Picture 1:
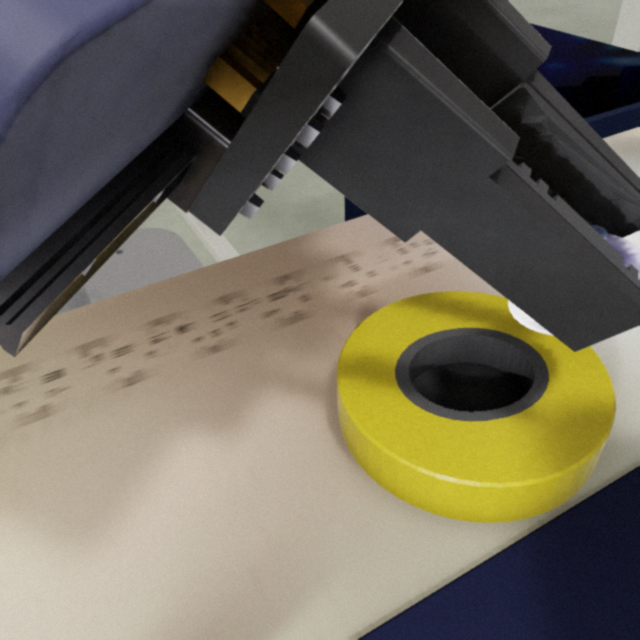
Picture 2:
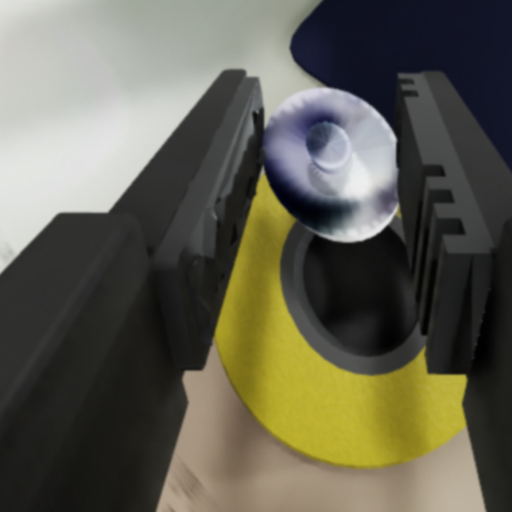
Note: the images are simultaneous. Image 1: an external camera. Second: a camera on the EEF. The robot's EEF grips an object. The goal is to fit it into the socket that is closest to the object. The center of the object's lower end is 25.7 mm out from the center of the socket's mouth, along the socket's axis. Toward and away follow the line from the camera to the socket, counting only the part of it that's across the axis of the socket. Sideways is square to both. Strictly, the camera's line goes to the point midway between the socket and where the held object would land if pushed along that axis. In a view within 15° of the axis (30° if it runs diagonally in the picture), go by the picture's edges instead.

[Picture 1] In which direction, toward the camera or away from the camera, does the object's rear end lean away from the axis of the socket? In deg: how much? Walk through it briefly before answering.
If it were straight, the object would be seen about 55° from end-on
It's seen about 48° from end-on
Its rear end leans 55 - 48 = 7° toward the camera, so its leading end points away from the camera
So: toward, 7°
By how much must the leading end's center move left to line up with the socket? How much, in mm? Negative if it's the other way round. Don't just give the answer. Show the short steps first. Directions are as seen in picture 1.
Leading end at (569, 298), socket at (471, 370)
Gap along the axis ≈ 25.7 mm
Pushed straight in, it lands at (544, 385)
Its miss has a component of 74.5 px right
Scale that way ≈ 4.43 px/mm
Offset = 74.5 / 4.43 = 16.8 mm
So: 16.8
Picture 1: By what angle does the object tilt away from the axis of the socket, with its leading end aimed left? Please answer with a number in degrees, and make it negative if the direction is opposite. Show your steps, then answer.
Leading end at (569, 298)
10 mm back along its center line: (575, 260)
If it were straight, that would be at (581, 258)
The difference has a component of 4.8 px left
At about 5.55 px/mm, that's 4.8 / 5.55 = 0.9 mm
Its rear end leans asin(0.9 / 10) = 5° that way, so its leading end points right
So: -5
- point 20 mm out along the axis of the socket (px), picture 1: (482, 305)
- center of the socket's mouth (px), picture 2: (356, 278)
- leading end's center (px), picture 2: (336, 171)
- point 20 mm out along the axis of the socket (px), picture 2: (345, 276)
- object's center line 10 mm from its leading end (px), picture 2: (335, 161)
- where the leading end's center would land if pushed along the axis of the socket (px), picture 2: (352, 199)
